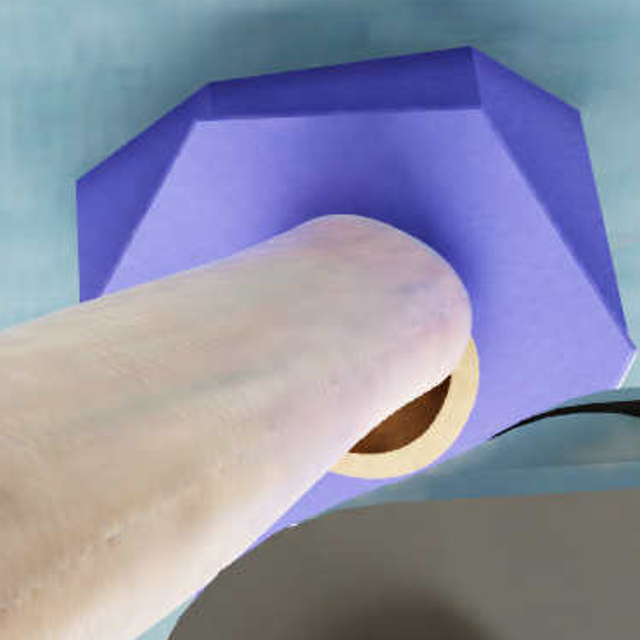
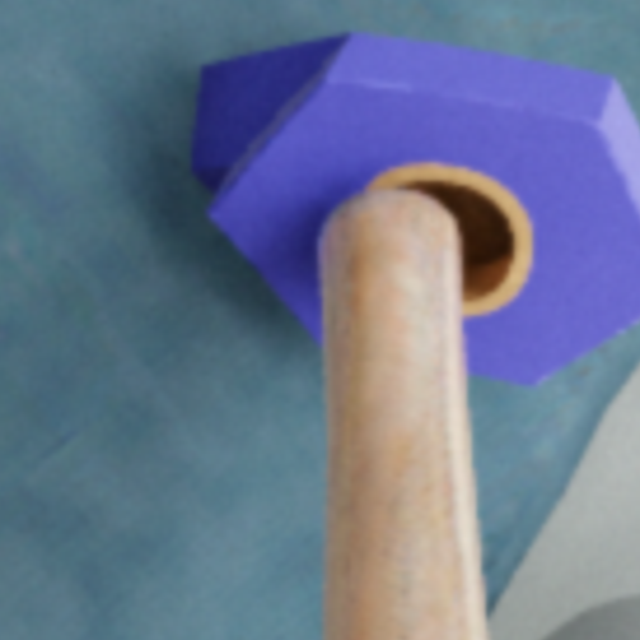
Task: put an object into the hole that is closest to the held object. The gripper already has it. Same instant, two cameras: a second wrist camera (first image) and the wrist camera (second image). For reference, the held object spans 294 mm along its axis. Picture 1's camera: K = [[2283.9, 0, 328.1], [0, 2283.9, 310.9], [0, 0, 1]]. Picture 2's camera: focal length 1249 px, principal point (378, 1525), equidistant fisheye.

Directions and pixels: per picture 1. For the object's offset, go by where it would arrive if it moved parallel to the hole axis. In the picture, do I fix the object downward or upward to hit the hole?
Fix it downward in the picture.

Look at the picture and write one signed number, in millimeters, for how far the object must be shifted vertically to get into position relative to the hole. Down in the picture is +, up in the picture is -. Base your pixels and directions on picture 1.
+6.9 mm

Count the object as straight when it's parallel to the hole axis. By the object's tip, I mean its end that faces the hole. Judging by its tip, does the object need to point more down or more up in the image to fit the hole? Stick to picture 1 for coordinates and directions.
down

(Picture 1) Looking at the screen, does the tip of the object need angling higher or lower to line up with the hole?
Lower

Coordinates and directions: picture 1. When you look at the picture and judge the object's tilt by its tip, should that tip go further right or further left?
The tip should go further left.

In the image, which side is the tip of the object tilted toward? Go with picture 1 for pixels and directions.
Right

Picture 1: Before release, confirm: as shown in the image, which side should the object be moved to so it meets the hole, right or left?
Left

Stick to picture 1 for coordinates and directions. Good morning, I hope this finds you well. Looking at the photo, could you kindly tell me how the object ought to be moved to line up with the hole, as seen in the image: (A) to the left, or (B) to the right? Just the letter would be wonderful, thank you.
A

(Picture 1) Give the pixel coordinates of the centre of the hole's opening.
(343, 359)

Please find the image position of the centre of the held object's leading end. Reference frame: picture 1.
(370, 304)

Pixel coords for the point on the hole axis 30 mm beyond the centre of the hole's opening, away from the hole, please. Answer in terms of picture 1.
(318, 336)

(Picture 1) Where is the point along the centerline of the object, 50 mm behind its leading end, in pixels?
(282, 355)

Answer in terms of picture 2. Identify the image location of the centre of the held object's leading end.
(389, 242)

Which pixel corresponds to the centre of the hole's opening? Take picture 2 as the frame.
(441, 243)

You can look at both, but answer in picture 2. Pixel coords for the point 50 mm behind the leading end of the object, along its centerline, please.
(397, 444)

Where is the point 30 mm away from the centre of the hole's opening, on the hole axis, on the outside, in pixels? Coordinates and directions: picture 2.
(399, 352)

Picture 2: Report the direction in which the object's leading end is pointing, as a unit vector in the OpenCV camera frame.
[-0.02, -0.99, -0.14]

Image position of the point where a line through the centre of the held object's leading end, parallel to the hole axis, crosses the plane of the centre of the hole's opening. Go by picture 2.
(392, 235)

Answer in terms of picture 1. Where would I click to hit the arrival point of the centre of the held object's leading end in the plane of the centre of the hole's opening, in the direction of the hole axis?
(371, 306)

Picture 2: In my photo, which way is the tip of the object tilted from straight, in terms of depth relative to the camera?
Away from the camera

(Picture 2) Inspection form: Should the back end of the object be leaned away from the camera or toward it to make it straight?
The back end should be leaned 3° away from the camera.
